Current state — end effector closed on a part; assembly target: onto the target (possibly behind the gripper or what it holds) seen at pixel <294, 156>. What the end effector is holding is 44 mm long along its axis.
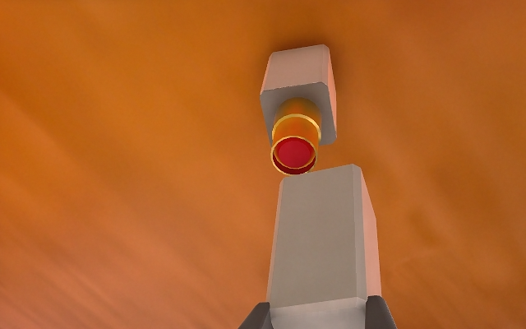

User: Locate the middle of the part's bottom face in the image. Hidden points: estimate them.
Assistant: (328, 201)

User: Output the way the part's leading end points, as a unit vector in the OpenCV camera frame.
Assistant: [0.10, -0.61, 0.79]

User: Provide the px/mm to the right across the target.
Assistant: 3.6

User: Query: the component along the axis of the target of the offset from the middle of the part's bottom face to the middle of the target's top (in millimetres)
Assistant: 12.7

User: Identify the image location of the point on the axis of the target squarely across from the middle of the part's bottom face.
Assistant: (291, 181)

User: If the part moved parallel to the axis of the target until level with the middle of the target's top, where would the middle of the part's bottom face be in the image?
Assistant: (328, 176)

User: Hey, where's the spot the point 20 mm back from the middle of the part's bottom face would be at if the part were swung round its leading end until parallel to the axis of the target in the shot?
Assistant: (327, 249)

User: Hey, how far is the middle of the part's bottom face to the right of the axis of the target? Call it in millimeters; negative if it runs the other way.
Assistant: 10.1

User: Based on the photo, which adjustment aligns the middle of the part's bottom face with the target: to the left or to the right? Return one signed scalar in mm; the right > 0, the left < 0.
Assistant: -10.1

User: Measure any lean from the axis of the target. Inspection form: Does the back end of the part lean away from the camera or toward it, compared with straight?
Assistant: The back end leans 6° away from the camera.

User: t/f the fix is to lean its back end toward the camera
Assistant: true

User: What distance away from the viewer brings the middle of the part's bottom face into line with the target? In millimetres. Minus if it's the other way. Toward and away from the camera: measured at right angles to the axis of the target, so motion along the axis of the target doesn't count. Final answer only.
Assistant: -5.7

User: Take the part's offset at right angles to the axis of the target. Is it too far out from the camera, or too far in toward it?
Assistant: Too far out from the camera, 5.7 mm.
